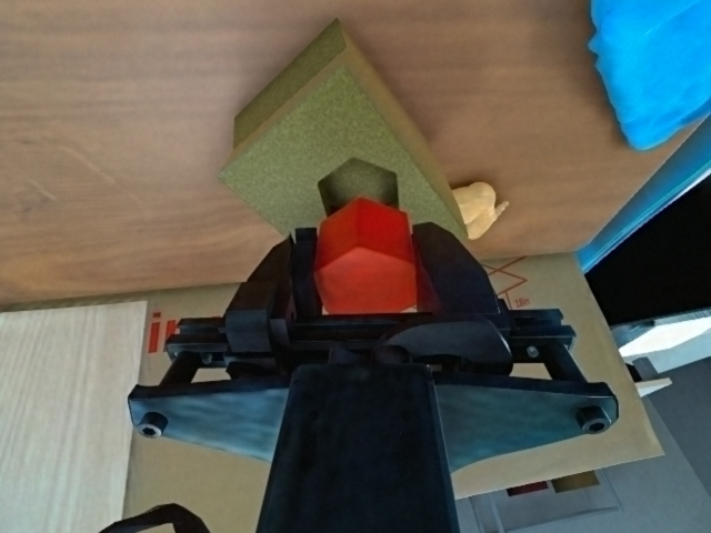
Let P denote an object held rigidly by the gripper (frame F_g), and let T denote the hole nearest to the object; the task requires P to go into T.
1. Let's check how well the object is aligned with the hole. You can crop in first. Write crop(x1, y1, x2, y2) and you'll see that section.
crop(270, 120, 480, 330)
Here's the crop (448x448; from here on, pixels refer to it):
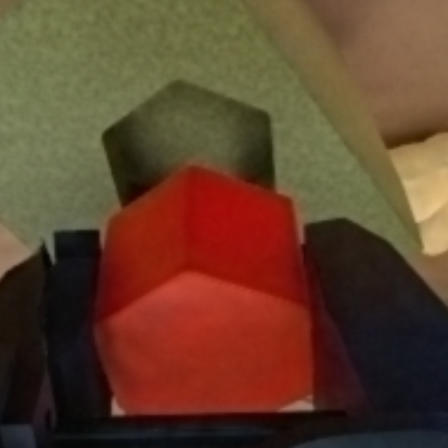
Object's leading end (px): (206, 250)
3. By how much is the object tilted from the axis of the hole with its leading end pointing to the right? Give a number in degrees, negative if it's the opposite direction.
0
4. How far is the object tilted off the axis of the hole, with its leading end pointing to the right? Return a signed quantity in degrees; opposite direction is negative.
0
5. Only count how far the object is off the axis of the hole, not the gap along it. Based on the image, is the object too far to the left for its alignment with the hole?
No
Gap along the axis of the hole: 0.0244 m
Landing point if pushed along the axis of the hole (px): (206, 174)
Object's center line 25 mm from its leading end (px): (205, 356)
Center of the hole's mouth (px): (191, 165)
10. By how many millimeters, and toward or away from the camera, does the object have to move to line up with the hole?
1.8 mm toward the camera.
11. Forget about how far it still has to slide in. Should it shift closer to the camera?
Yes
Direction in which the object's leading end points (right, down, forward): [0.02, -0.68, 0.74]
